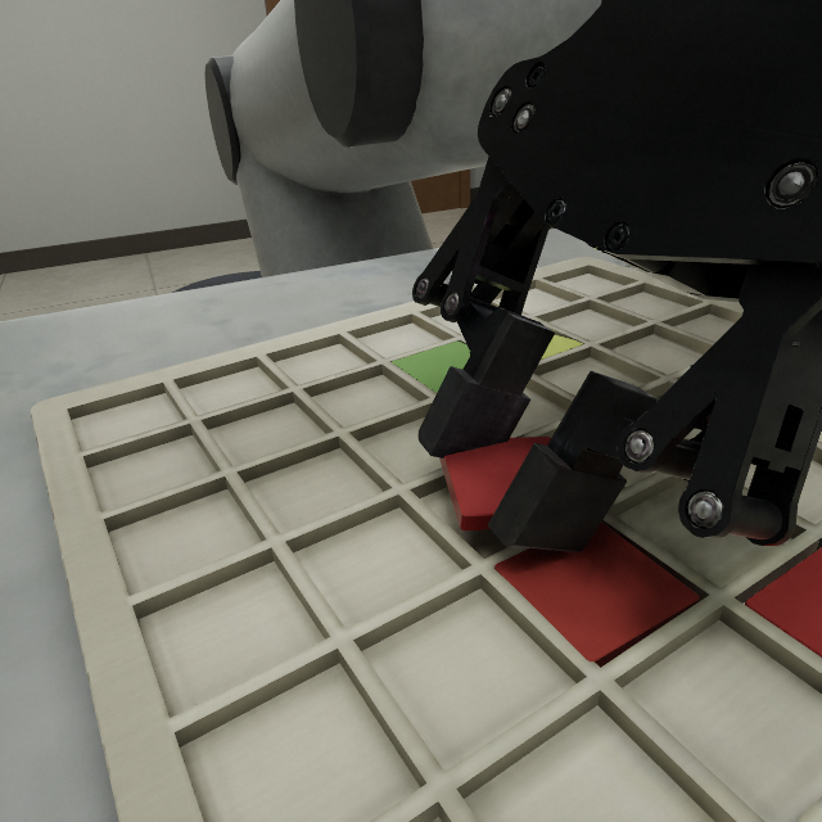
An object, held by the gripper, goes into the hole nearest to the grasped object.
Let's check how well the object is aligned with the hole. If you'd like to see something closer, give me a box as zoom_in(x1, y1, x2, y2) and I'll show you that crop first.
zoom_in(380, 290, 710, 620)
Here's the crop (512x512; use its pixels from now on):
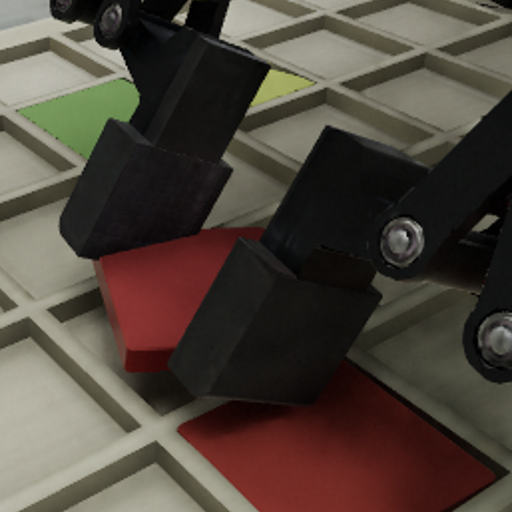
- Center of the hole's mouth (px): [178, 322]
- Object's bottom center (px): [199, 304]
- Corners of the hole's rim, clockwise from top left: [44, 309], [192, 247], [320, 337], [161, 417]
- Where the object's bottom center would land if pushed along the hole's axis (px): [198, 324]
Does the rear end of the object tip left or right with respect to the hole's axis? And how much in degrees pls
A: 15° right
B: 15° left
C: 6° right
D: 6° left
C
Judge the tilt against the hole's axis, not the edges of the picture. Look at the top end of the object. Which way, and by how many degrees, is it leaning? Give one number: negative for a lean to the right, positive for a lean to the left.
-6°
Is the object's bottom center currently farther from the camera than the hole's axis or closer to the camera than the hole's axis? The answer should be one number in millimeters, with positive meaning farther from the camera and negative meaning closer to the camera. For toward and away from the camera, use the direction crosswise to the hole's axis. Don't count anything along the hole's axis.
0
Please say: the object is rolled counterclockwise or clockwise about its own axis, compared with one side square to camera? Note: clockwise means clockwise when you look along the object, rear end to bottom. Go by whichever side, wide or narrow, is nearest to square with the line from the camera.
Counterclockwise
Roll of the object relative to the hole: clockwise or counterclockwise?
Clockwise
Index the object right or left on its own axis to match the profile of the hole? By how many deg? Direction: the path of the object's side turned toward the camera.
Right, 25°
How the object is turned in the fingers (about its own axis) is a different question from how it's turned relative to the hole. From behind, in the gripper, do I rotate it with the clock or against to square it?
against
